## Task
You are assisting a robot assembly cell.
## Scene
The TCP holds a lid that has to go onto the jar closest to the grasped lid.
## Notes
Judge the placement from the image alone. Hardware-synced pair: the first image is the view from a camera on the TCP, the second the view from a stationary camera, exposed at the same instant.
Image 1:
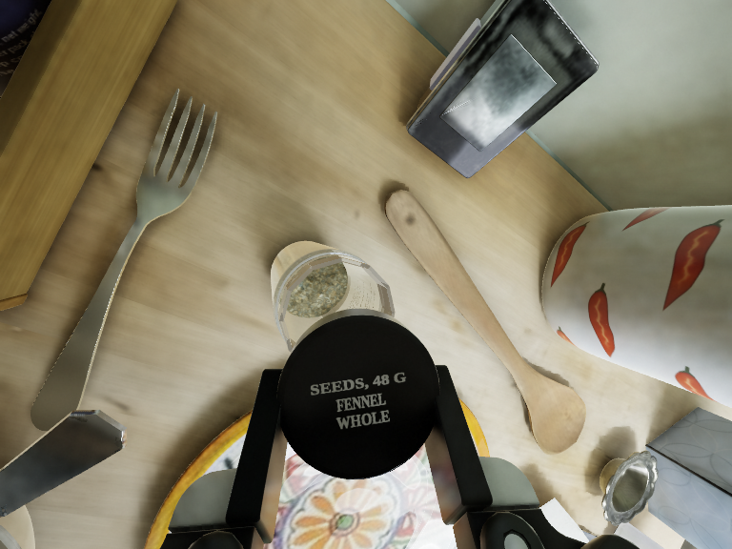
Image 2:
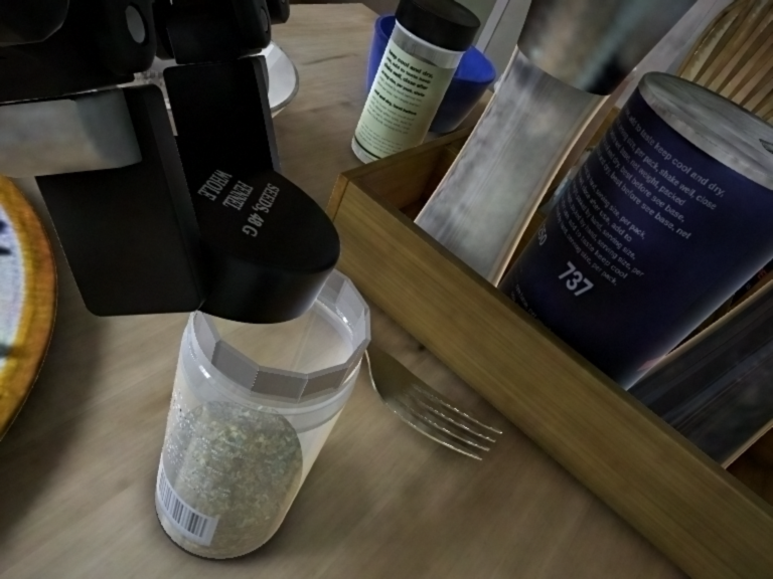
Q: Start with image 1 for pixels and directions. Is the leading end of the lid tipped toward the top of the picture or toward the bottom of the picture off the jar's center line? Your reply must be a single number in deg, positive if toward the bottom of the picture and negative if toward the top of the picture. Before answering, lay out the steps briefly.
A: Leading end at (357, 380)
10 mm back along its center line: (359, 393)
If it were straight, that would be at (367, 397)
The difference has a component of 4.6 px toward the top of the picture
At about 3.14 px/mm, that's 4.6 / 3.14 = 1.5 mm
Its tail end leans asin(1.5 / 10) = 9° that way, so its leading end points toward the bottom of the picture
Answer: 9

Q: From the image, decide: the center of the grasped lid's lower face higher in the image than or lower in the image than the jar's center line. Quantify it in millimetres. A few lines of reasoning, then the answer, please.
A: Leading end at (357, 380), jar at (341, 316)
Gap along the axis ≈ 11.2 mm
Pushed straight on, it lands at (348, 365)
Its miss has a component of 49.3 px toward the bottom of the picture
Scale that way ≈ 2.66 px/mm
Offset = 49.3 / 2.66 = 18.5 mm
Answer: lower, 18.5 mm

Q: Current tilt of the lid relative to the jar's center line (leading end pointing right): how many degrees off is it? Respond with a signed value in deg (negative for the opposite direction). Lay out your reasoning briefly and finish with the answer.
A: Leading end at (357, 380)
10 mm back along its center line: (359, 393)
If it were straight, that would be at (367, 397)
The difference has a component of 7.4 px left
At about 3.29 px/mm, that's 7.4 / 3.29 = 2.2 mm
Its tail end leans asin(2.2 / 10) = 13° that way, so its leading end points right
Answer: 13
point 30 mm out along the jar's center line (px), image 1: (369, 350)
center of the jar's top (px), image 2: (290, 306)
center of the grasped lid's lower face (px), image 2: (218, 248)
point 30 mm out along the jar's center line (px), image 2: (325, 208)
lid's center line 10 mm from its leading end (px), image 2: (236, 211)
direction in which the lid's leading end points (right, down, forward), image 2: [-0.51, 0.74, 0.43]
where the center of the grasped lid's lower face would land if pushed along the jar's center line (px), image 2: (211, 283)

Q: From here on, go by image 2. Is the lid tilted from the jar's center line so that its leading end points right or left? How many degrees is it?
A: left, 10 degrees
